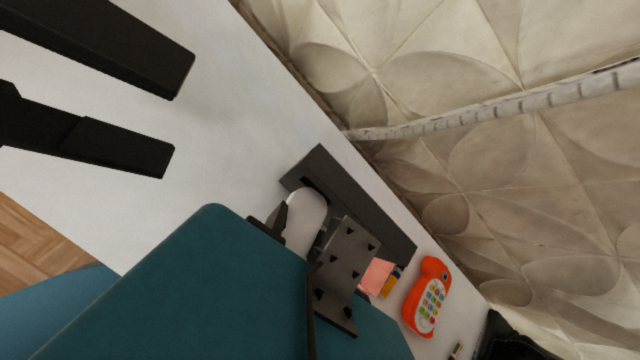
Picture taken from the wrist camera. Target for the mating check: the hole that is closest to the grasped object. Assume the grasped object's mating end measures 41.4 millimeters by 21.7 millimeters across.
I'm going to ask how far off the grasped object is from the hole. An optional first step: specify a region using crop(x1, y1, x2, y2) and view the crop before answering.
crop(260, 150, 370, 260)
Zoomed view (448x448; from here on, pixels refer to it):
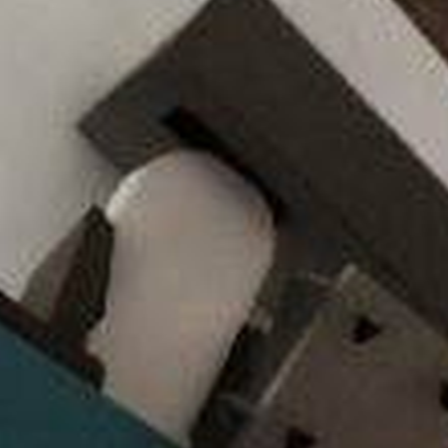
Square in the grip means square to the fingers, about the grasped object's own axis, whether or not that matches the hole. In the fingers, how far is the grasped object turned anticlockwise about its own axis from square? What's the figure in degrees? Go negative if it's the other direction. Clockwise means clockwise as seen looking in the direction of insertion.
+1
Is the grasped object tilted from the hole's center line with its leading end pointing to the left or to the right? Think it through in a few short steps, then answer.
Leading end at (222, 178)
50 mm back along its center line: (130, 342)
If it were straight, that would be at (94, 324)
The difference has a component of 38.6 px to the right
At about 4.15 px/mm, that's 38.6 / 4.15 = 9.3 mm
Its rear end leans asin(9.3 / 50) = 11° that way, so its leading end points to the left
Answer: left
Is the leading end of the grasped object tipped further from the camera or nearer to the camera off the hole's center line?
further
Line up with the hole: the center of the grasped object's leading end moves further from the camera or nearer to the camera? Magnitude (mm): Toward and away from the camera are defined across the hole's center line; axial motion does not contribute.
Can't tell exactly from this view: somewhere between 9.0 mm nearer and 6.0 mm further. I'd look again from closer, or from another side.
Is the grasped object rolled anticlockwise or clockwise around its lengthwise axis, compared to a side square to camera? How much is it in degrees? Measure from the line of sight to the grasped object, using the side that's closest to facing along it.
clockwise, 18 degrees
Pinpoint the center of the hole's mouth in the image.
(229, 171)
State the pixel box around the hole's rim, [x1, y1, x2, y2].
[162, 107, 299, 229]
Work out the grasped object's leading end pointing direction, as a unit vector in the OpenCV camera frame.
[0.42, -0.74, 0.53]
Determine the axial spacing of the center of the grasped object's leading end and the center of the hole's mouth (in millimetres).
2.8 mm
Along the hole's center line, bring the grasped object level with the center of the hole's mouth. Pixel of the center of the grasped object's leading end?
(228, 170)
